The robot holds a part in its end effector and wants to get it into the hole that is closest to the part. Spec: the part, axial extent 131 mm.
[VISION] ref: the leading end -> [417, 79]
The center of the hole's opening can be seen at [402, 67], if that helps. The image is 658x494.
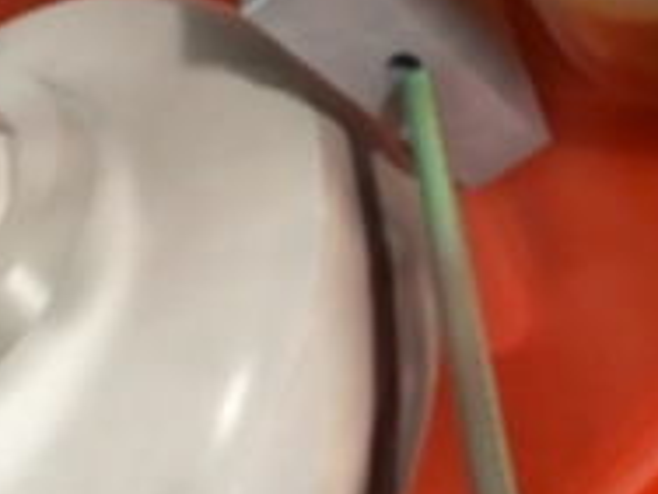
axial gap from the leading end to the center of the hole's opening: 2.0 mm
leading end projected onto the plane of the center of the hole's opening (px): [416, 72]
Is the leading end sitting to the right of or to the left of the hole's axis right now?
right
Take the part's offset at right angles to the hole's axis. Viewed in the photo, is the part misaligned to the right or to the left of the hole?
Right
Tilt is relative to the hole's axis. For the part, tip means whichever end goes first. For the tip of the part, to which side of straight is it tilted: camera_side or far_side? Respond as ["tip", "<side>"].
["tip", "camera_side"]
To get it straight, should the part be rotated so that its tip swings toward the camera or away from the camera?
Away from the camera
